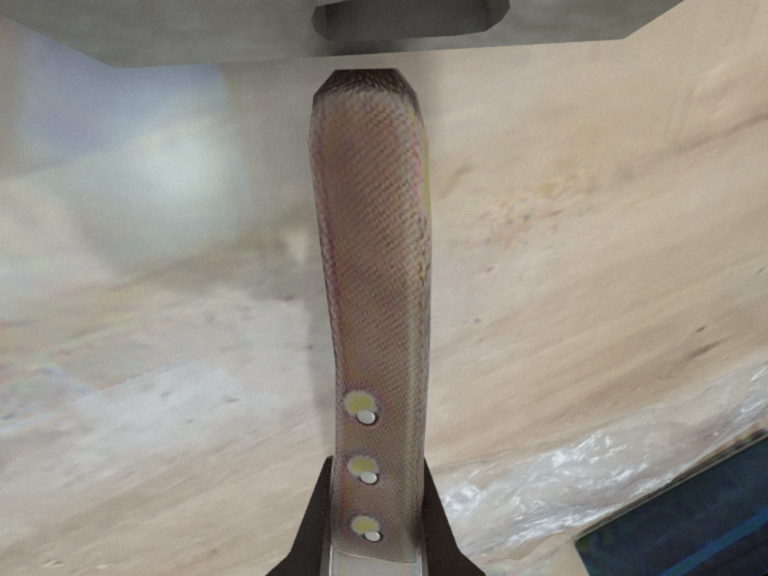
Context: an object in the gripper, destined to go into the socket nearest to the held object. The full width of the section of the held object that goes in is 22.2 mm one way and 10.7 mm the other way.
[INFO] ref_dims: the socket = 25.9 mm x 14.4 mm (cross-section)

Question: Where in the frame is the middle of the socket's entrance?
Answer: x=409, y=20

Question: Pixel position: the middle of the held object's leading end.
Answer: x=365, y=69

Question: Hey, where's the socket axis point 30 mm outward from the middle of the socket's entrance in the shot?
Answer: x=417, y=242

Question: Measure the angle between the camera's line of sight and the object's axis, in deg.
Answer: 89.1 deg

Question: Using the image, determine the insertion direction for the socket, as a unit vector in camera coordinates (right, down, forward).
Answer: [-0.05, -0.98, -0.21]

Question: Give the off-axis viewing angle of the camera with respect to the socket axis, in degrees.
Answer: 71.0 deg

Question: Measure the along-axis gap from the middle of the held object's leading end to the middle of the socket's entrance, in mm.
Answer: 1.9 mm

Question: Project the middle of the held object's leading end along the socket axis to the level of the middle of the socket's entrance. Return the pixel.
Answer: x=365, y=57

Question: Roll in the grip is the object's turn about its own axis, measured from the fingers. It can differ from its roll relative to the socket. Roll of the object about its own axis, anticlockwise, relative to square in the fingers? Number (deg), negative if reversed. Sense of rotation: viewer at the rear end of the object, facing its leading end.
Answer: 11.4

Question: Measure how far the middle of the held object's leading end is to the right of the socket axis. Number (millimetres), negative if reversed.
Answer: -6.9

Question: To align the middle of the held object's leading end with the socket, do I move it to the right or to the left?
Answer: Right

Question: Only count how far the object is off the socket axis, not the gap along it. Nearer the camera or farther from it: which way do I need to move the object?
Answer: Nearer the camera.

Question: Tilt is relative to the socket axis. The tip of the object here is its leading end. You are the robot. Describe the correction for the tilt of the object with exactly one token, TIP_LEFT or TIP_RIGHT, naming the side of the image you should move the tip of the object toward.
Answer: TIP_LEFT

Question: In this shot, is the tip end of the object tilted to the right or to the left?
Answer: It's tilted to the right.

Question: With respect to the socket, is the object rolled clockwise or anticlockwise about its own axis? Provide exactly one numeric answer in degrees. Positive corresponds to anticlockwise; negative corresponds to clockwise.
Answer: 11.7

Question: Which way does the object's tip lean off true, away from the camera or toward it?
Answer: Toward

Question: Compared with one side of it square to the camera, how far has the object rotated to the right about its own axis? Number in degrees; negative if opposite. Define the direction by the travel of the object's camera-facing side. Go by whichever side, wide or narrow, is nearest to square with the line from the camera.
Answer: -12.9
